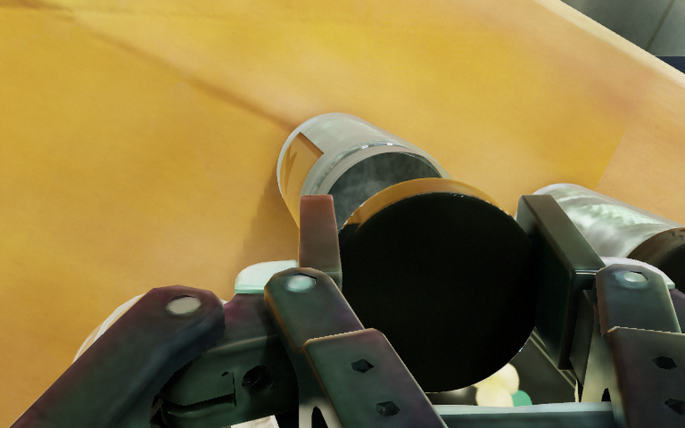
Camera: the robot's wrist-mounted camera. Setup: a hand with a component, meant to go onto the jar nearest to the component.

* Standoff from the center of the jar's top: 34.4 mm
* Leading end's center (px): (427, 275)

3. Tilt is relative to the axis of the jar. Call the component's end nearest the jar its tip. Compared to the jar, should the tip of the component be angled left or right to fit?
Left.
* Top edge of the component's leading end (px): (431, 177)
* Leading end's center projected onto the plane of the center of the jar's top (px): (390, 236)
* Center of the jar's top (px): (386, 220)
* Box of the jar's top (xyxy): [318, 152, 452, 286]
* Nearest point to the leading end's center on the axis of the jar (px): (423, 256)
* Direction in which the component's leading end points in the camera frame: [-0.05, -0.28, 0.96]

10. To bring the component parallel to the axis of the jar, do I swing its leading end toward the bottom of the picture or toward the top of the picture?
Down

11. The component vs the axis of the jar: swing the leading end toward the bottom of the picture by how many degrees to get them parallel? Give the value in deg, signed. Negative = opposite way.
+3
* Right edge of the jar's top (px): (453, 218)
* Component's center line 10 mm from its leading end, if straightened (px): (441, 289)

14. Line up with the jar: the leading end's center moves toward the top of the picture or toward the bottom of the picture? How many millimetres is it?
Up, 4.3 mm
